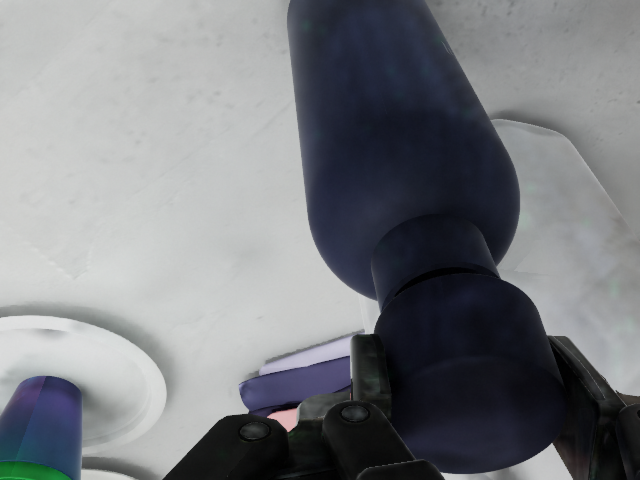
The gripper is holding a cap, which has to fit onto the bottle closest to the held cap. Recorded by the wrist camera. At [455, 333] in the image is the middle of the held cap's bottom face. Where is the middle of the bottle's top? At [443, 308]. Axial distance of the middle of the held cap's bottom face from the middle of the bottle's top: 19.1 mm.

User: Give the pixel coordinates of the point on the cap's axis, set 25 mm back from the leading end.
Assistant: [471, 413]

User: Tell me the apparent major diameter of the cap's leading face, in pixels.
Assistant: 168 px

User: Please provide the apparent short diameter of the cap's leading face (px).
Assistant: 115 px

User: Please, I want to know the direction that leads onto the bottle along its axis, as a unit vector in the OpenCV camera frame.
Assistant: [-0.08, -0.65, 0.76]

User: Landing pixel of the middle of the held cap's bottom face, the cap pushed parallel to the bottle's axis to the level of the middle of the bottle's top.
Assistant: [439, 281]

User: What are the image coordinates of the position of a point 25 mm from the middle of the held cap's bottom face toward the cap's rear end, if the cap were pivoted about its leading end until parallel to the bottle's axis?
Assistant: [481, 416]

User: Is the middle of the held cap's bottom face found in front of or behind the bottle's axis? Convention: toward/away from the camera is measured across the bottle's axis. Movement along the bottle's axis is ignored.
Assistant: In front

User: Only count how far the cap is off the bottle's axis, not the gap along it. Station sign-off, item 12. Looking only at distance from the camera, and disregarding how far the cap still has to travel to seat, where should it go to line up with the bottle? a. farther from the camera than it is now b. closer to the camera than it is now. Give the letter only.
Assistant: a

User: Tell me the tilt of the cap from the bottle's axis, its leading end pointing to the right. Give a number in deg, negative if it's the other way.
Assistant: +5

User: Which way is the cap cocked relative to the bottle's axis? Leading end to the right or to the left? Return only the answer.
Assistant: Right

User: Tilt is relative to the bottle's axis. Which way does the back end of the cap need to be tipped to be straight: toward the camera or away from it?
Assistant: The back end needs to be tipped away from the camera.
